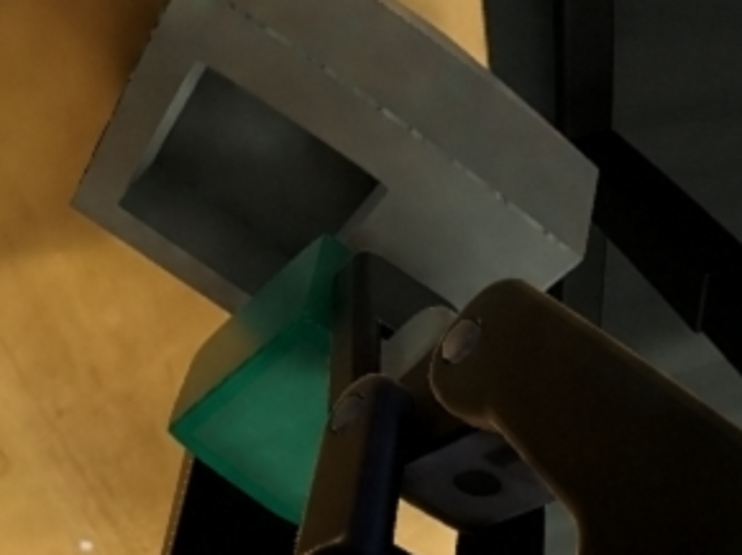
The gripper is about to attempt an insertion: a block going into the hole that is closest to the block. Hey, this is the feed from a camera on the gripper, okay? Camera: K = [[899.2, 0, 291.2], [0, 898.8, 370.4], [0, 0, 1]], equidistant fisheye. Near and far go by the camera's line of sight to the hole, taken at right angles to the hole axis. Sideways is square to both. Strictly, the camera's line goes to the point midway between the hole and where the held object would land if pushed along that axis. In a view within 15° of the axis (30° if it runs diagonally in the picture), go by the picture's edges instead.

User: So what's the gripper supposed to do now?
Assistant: Tilt the block's back end 7° left and 18° farther from the camera, pivoting on its leading end. Turn it 11° counterclockwise, as seen from its back end. Move the block 0.026 m left and 0.016 m closer to the camera. Then push it straight in.
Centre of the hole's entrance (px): [243, 197]
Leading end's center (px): [327, 350]
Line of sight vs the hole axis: 43°
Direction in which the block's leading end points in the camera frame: [0.11, -0.56, 0.82]
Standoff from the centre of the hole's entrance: 0.007 m
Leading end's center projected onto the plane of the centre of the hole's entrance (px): [339, 325]
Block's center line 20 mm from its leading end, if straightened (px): [288, 434]
